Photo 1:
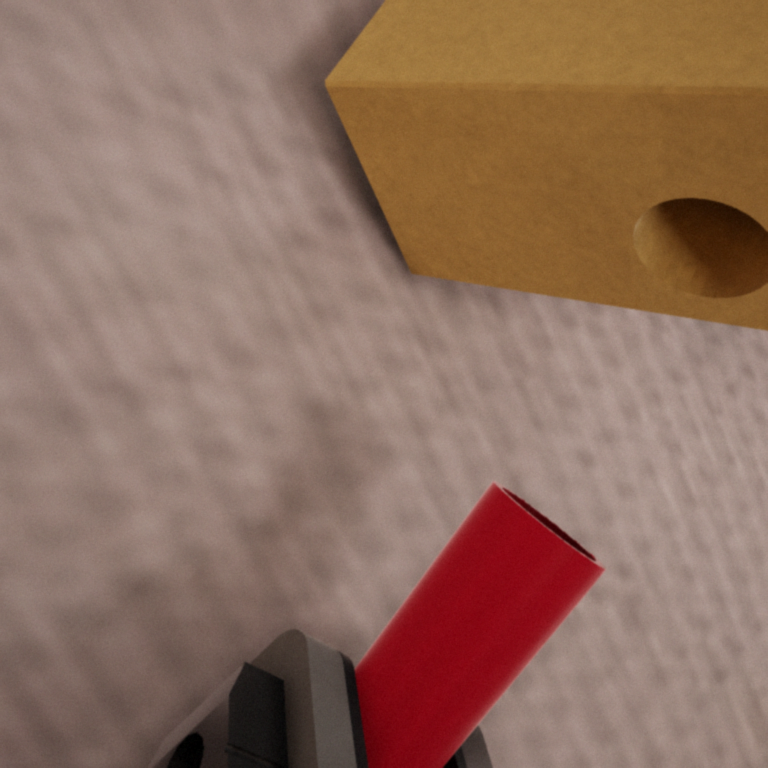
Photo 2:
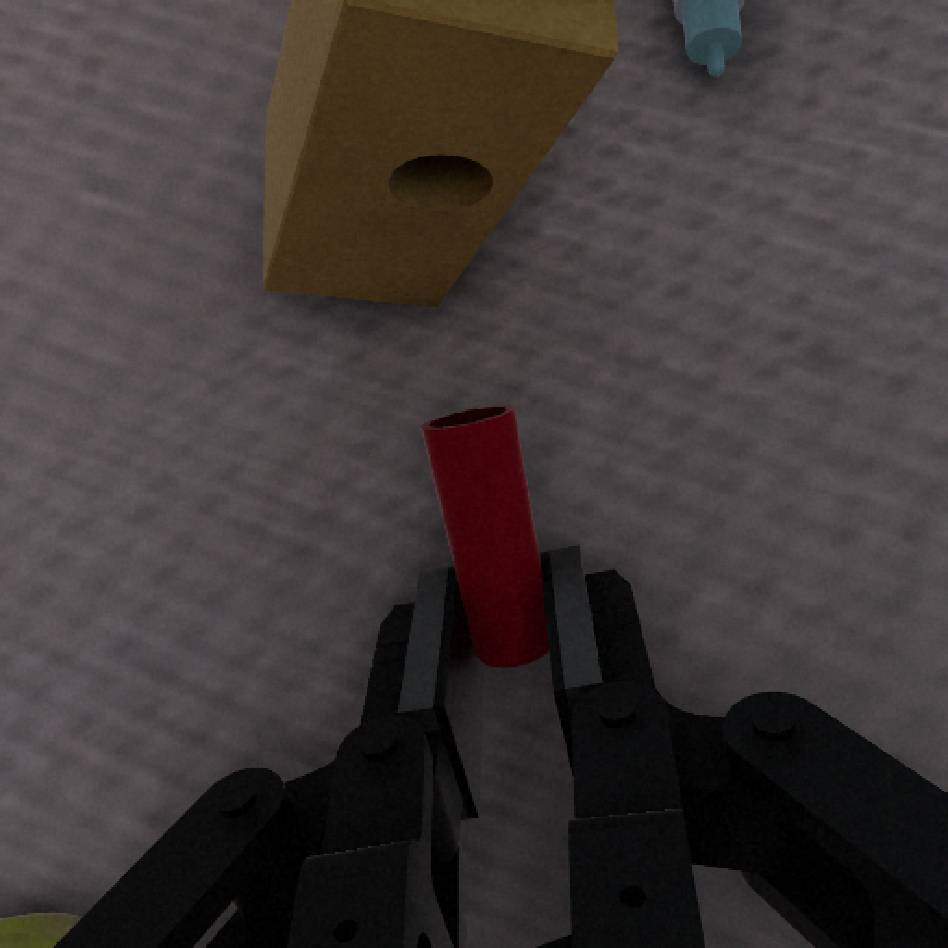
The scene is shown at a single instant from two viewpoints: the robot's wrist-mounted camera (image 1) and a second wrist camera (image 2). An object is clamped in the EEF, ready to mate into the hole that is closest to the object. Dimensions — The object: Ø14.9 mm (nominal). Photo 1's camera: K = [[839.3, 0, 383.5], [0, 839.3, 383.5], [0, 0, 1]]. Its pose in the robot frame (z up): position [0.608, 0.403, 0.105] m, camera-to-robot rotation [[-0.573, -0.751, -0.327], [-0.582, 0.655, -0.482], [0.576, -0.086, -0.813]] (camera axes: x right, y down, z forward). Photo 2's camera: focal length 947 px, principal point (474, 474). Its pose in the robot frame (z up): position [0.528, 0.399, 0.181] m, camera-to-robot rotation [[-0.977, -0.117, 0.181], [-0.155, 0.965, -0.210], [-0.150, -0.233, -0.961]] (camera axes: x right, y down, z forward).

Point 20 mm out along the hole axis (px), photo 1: (646, 384)
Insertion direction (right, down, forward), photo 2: [-0.04, -0.97, 0.24]
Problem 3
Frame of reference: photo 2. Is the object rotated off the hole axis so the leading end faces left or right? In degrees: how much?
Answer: 9° left
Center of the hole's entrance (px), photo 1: (702, 250)
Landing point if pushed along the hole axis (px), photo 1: (659, 272)
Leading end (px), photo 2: (467, 416)
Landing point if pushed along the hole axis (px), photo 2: (458, 205)
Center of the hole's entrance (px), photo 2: (440, 184)
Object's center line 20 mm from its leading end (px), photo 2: (492, 536)
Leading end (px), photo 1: (548, 523)
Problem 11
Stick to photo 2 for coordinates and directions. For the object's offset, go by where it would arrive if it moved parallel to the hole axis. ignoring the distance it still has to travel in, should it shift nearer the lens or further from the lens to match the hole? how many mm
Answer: nearer the lens, 6.8 mm
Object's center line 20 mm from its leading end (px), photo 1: (436, 667)
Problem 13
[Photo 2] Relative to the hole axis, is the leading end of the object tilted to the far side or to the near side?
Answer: Near side
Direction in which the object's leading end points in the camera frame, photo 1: [0.60, -0.80, -0.05]
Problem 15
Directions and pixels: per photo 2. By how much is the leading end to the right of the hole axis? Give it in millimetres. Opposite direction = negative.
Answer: +2.8
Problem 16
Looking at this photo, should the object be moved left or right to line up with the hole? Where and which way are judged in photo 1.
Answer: It should be moved right.
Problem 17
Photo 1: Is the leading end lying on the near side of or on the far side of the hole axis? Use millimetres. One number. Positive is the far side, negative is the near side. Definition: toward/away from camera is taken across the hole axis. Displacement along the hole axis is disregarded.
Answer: +6.4
